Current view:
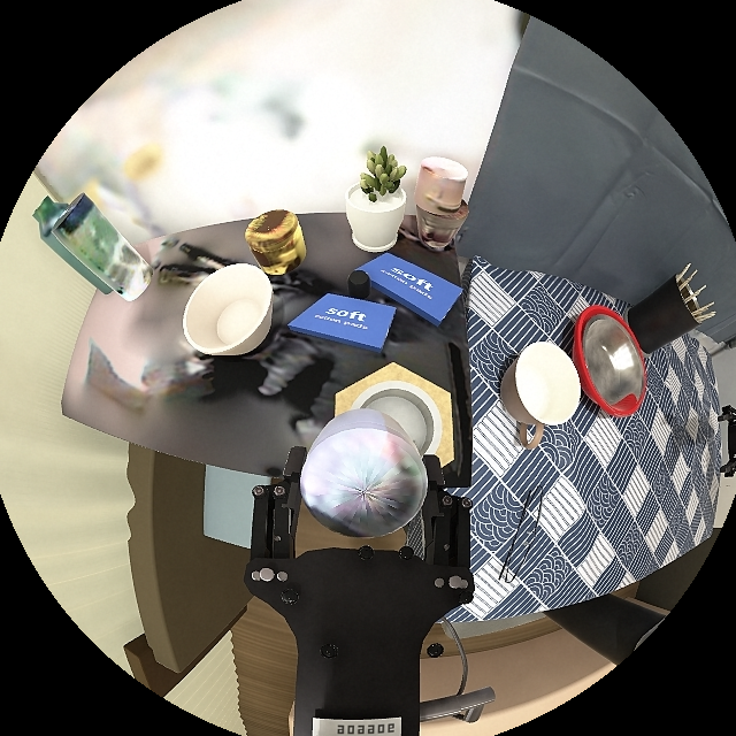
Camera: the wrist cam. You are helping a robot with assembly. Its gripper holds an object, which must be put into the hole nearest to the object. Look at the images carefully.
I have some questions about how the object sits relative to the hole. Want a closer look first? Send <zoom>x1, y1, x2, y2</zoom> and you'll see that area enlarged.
<zoom>230, 330, 470, 570</zoom>
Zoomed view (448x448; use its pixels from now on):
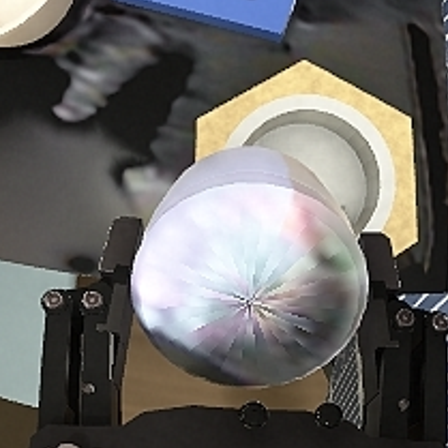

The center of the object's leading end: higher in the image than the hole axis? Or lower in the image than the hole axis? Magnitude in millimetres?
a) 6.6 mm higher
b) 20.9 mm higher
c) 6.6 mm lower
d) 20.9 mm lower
d

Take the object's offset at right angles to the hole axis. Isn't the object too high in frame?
No

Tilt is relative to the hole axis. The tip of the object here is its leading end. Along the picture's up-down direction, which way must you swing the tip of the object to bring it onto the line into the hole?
Downward

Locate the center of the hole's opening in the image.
[307, 181]

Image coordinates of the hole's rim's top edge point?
[305, 109]

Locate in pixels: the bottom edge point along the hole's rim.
[308, 256]

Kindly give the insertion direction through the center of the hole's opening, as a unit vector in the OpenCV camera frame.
[0.00, 0.31, 0.95]

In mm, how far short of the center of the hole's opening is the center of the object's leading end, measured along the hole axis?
Hard to tell when looking along the axis: probably 20 to 42 mm. A look from the side would help.

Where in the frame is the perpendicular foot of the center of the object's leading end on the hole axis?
[317, 171]

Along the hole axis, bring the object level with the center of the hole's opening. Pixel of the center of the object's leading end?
[250, 232]
